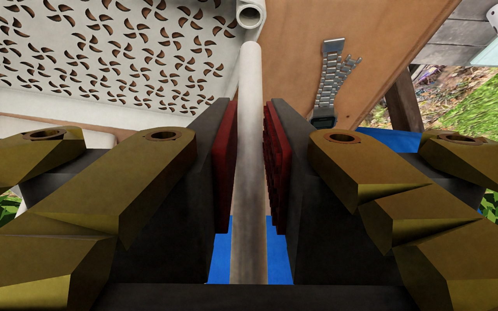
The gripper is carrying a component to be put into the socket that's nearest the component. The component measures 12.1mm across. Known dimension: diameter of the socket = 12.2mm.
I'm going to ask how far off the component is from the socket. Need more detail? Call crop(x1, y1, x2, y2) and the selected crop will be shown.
crop(200, 0, 340, 140)
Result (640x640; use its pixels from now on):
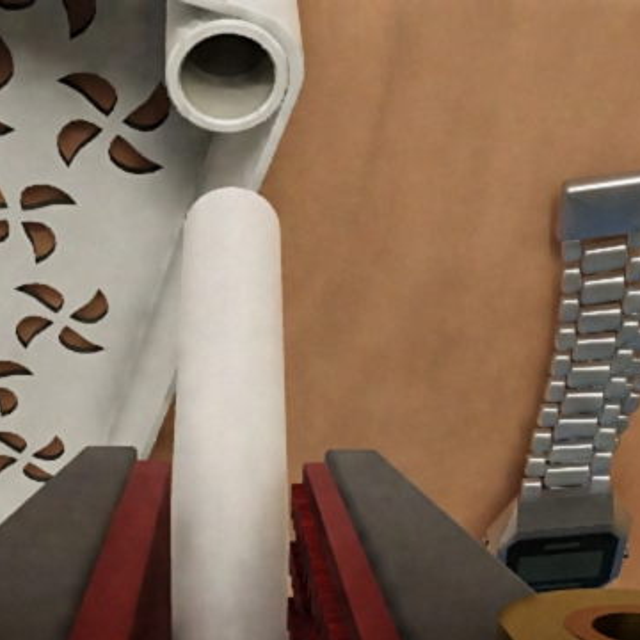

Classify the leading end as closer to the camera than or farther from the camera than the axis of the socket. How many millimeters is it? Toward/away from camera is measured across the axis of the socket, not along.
Farther, 5.8 mm

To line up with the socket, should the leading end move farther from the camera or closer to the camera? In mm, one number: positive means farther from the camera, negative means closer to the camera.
-5.8

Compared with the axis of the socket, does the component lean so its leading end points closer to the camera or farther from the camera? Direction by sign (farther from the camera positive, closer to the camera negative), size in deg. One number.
9

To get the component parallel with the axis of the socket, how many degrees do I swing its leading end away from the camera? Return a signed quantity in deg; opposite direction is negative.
-9
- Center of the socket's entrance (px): [227, 80]
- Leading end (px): [231, 230]
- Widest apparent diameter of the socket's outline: 96 px
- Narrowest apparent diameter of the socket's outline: 85 px
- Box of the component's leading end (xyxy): [183, 185, 280, 271]

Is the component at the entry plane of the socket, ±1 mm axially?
No
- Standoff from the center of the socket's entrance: 20.4 mm
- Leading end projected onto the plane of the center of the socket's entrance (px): [229, 119]
